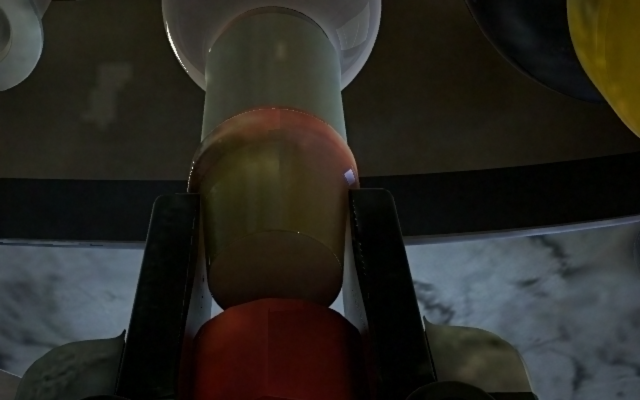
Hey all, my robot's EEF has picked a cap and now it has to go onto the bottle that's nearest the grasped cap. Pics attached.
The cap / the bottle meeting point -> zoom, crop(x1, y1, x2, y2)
crop(150, 120, 430, 400)
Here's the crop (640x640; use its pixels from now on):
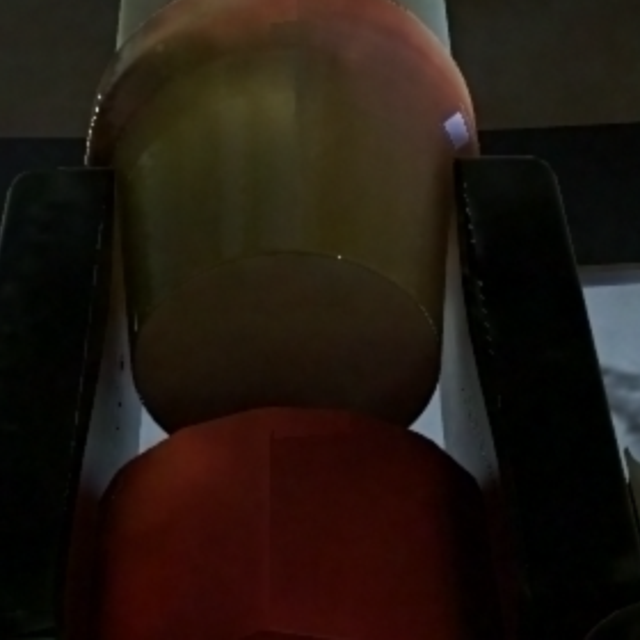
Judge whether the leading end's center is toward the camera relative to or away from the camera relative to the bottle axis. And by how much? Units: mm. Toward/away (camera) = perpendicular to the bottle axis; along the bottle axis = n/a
Away, 7.5 mm
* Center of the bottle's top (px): (287, 369)
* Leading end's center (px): (292, 549)
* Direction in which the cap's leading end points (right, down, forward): [-0.06, -0.62, 0.78]
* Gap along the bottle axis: 7.2 mm
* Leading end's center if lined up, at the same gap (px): (288, 460)
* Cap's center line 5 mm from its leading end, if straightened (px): (293, 620)
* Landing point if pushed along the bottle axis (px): (291, 457)
